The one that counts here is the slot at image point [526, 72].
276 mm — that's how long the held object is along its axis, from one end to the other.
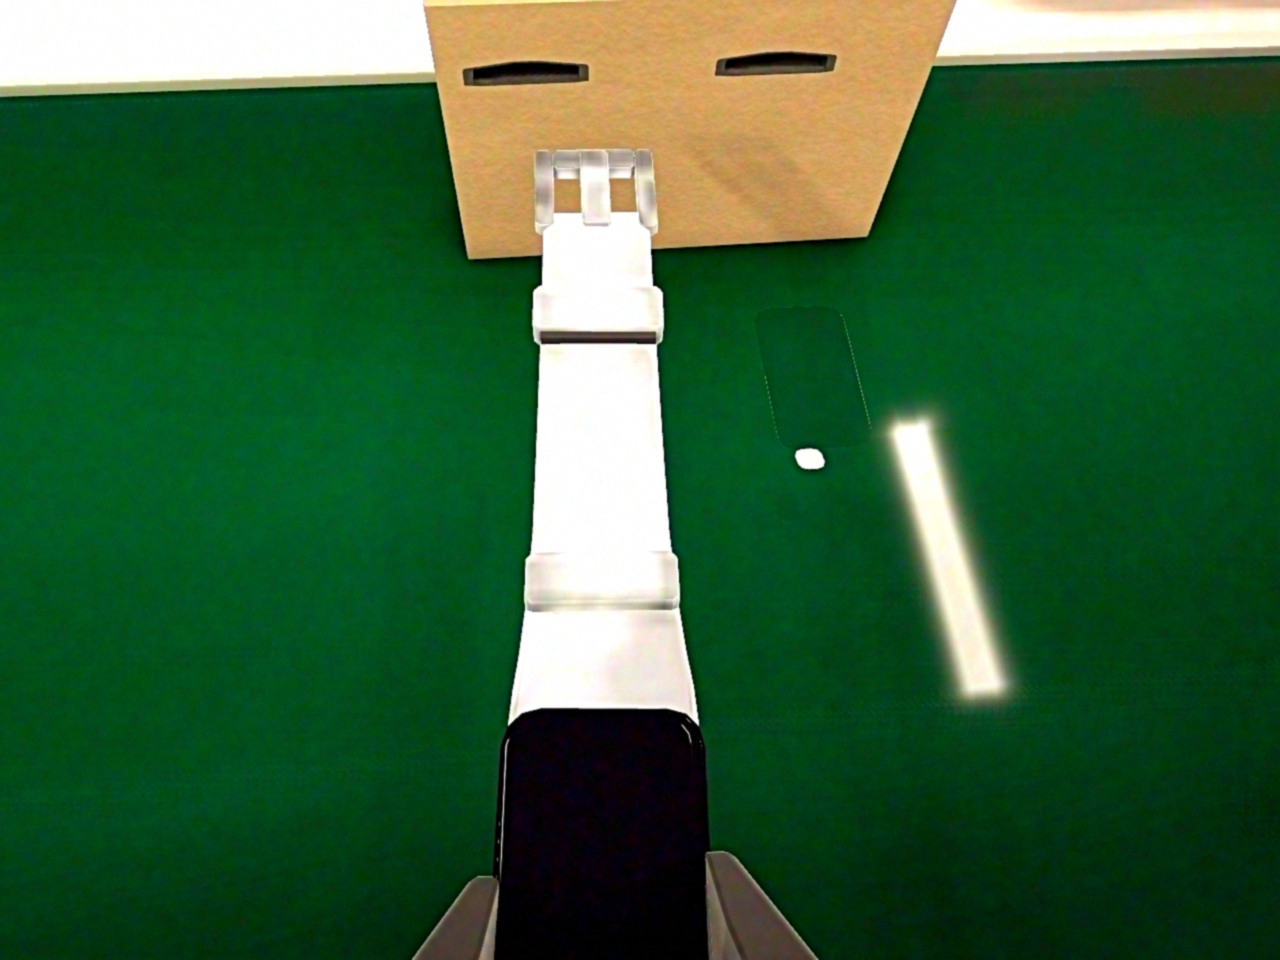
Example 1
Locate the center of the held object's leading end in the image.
(594, 150)

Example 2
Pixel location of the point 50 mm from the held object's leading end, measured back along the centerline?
(592, 390)

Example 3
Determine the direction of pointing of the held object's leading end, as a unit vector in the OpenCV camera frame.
[-0.02, -0.89, 0.46]

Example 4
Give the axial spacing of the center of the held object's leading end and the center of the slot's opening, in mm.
39.7 mm

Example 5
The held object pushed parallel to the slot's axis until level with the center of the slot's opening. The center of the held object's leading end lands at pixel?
(576, 3)

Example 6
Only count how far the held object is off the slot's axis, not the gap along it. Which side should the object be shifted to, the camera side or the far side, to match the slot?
The far side, 14.9 mm.

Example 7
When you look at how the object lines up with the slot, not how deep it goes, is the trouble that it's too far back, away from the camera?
No

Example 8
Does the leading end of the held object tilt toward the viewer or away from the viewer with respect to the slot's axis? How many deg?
Away, 1°

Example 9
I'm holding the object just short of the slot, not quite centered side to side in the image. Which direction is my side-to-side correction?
Leftward.

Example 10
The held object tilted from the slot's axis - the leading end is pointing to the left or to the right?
Right

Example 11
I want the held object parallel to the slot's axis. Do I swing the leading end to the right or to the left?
Left
